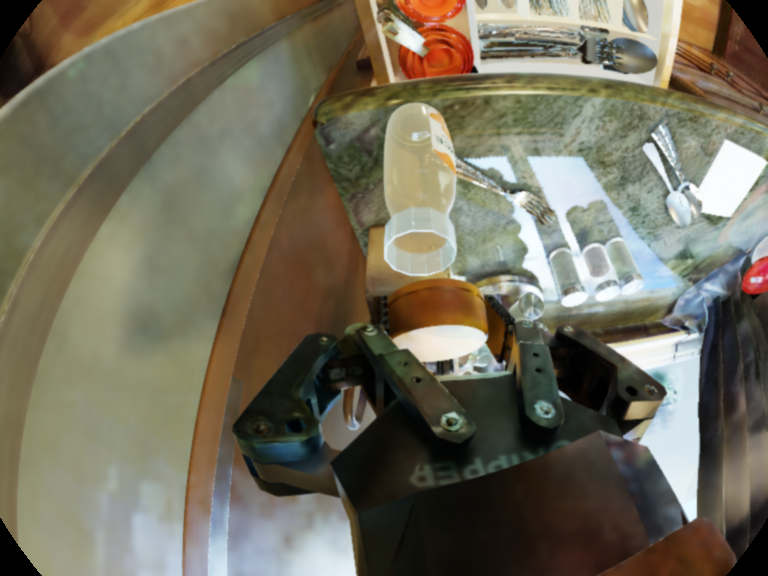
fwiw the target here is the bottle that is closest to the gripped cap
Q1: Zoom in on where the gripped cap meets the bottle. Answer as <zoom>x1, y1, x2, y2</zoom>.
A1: <zoom>280, 120, 520, 360</zoom>
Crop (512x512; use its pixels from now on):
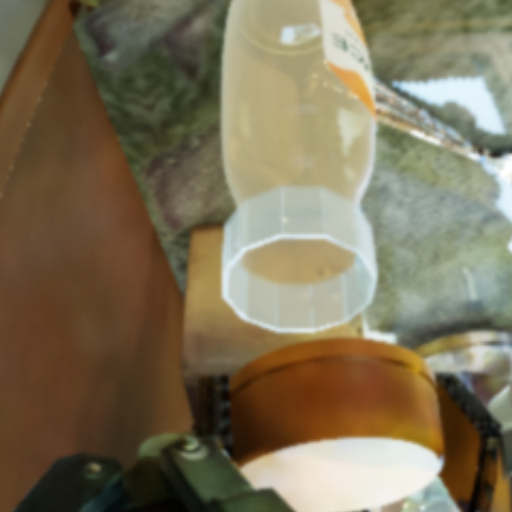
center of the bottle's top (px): [298, 287]
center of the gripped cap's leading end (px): [328, 394]
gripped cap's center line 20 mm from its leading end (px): [336, 467]
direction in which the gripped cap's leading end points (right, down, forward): [-0.01, -0.84, 0.54]
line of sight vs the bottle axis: 51°
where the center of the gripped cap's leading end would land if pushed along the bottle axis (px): [321, 263]
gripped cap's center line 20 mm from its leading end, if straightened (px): [331, 467]
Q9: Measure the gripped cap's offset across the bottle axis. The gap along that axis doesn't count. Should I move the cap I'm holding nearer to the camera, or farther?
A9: I should move it farther.
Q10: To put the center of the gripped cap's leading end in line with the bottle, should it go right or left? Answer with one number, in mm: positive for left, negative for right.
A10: 7.0
